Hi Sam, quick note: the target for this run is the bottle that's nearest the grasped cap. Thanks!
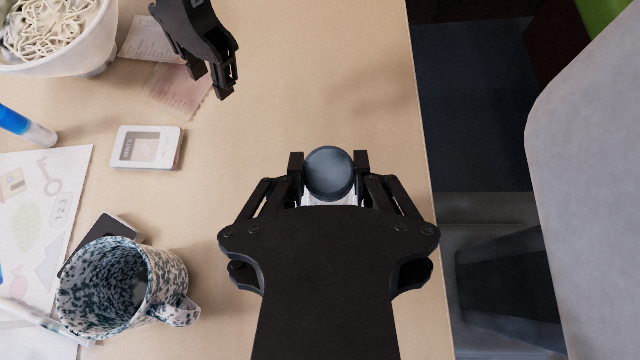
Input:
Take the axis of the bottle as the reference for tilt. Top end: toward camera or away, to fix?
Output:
away

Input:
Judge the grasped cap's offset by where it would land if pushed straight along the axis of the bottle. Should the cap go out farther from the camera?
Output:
No

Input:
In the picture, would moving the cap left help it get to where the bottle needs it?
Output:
Yes

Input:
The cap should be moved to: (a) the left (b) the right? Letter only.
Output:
a
